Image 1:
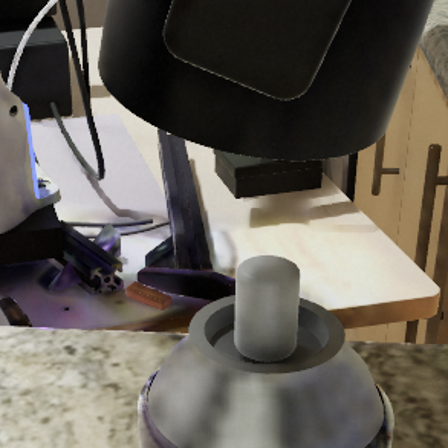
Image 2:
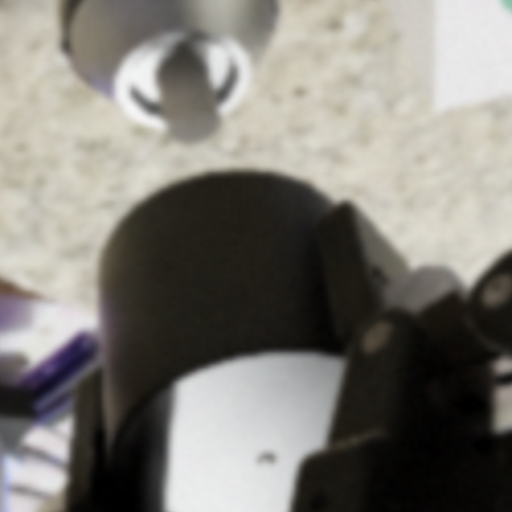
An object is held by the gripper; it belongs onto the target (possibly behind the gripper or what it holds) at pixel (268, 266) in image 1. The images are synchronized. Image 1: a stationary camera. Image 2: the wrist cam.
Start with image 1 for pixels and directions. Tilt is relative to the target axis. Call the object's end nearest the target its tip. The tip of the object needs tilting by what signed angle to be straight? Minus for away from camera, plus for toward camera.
+7°
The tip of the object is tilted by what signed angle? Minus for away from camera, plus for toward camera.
-7°
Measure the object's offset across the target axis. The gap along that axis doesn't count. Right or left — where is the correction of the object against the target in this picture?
Right
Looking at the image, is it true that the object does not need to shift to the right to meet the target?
No
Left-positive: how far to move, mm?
-5.5 mm
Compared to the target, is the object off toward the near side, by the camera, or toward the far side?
Toward the far side, 4.1 mm.
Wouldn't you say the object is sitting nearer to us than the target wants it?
No
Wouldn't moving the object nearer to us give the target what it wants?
Yes
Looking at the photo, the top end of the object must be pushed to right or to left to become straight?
left
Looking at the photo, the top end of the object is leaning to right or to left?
right
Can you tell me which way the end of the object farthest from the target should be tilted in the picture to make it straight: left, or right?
Left
